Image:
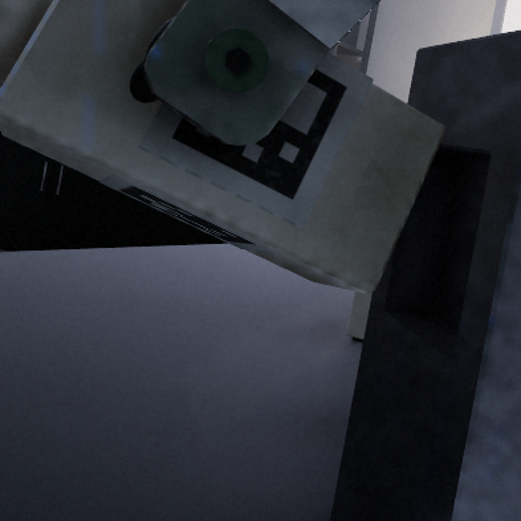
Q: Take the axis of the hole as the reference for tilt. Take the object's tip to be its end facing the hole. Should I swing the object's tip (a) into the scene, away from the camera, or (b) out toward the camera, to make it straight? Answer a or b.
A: b
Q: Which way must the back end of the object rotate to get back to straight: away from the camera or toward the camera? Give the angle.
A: Away from the camera, 1.6°
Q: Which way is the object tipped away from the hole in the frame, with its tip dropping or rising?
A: dropping
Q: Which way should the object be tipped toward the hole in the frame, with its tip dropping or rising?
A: rising
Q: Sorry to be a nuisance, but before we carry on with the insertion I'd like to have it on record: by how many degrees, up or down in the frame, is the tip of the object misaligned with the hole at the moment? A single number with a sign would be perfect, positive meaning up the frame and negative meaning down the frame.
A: -17.7°
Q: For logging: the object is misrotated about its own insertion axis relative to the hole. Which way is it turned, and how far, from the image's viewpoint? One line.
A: counterclockwise 8.7 degrees
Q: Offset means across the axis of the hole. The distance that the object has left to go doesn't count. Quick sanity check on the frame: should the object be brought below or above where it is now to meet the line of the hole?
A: Below
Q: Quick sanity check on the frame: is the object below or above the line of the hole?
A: Above
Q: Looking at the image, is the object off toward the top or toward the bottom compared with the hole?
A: It's off toward the top of the image.
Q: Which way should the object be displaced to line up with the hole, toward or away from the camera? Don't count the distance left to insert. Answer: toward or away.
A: toward
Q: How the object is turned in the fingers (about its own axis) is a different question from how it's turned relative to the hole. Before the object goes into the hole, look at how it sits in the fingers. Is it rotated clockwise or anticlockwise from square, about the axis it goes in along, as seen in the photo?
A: It's rotated anticlockwise from square.
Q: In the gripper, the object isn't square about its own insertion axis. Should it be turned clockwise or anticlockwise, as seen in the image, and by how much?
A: clockwise, 8.6°
